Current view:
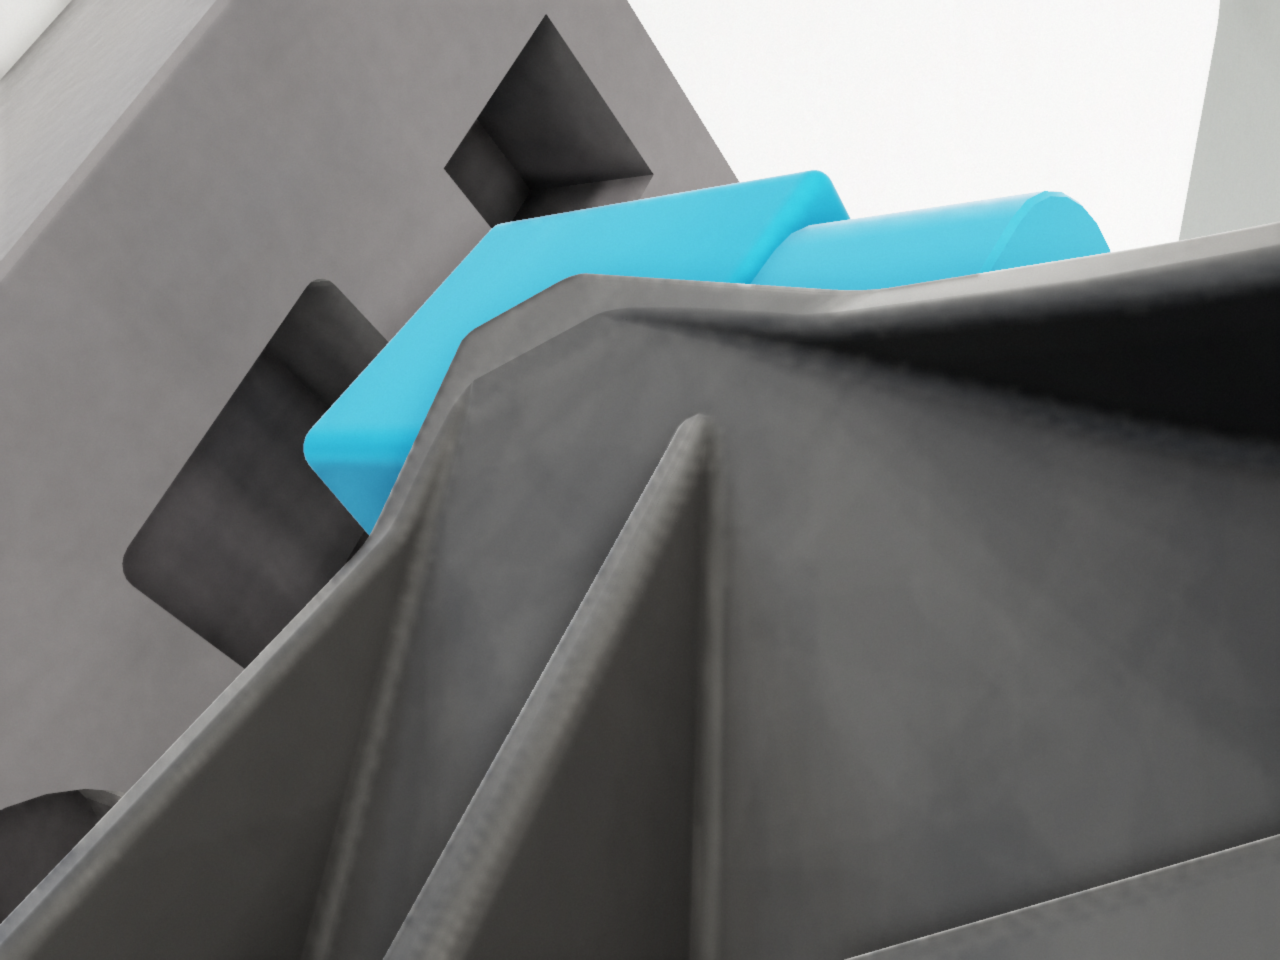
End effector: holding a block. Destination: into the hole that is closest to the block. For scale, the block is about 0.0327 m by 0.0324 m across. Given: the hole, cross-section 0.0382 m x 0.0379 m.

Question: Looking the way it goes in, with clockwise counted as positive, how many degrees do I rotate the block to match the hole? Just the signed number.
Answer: -9
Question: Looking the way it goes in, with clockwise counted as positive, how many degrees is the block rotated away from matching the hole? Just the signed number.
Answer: +9
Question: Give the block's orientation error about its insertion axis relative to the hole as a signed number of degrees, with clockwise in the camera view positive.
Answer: 9°
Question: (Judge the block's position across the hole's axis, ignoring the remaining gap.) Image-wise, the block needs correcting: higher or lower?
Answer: Lower
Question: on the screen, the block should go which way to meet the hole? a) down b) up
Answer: a
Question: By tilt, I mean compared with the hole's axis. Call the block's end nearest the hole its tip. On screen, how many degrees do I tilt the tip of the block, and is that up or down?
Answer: 2°, up
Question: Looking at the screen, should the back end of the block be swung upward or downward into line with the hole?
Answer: downward
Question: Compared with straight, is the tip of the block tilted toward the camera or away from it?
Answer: The tip is tilted 4° away from the camera.
